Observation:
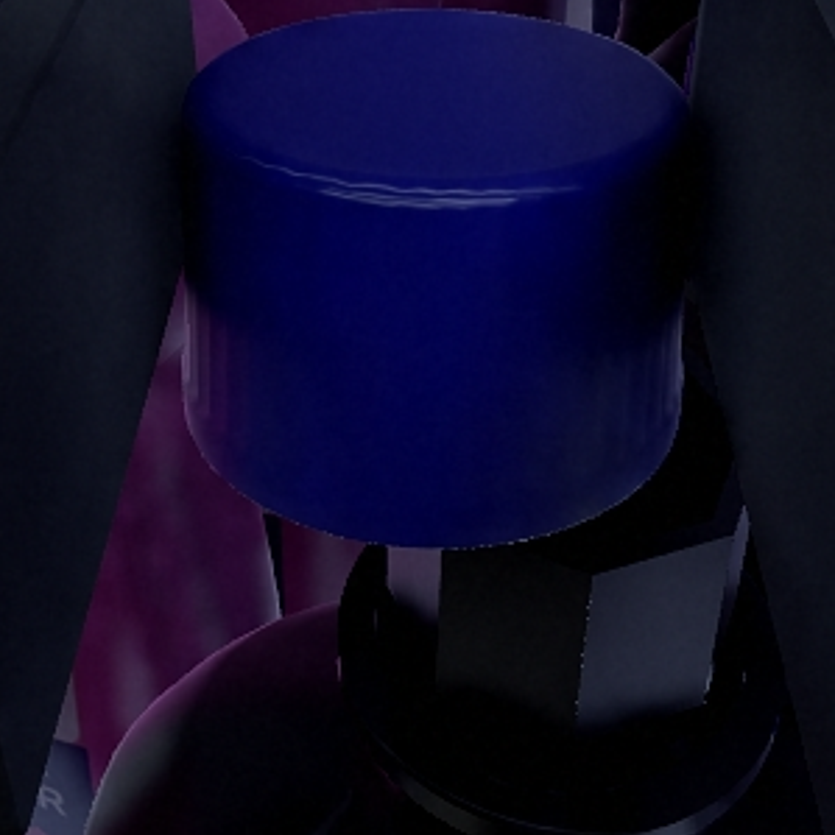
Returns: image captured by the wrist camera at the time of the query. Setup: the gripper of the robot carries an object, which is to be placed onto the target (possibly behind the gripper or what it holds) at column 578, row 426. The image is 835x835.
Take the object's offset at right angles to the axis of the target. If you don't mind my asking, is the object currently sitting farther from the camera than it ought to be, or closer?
closer
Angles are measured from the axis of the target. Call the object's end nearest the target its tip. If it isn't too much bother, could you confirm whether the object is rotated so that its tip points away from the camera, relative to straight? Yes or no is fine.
No
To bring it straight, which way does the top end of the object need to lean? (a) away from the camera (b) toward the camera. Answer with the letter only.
b
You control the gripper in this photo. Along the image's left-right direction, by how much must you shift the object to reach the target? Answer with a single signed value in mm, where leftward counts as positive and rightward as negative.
-8.9 mm
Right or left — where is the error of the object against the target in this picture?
Left
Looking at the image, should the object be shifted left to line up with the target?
No
